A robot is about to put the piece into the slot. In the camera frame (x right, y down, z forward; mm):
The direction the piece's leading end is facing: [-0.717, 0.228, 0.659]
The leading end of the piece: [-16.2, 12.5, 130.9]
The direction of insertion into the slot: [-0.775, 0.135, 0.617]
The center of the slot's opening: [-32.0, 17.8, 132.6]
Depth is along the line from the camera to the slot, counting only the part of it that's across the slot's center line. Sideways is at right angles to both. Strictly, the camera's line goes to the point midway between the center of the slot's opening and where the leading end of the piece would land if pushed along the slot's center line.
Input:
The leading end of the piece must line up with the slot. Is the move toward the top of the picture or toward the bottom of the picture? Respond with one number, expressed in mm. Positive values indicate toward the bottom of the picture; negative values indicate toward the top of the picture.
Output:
3.6

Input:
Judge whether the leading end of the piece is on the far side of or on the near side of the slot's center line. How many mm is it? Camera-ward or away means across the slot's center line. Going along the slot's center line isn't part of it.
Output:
far side, 8.4 mm

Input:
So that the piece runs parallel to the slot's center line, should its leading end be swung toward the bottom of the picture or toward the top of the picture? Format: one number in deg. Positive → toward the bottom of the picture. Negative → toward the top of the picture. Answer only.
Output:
-5

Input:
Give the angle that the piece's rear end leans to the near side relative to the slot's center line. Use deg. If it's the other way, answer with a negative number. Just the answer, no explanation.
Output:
4
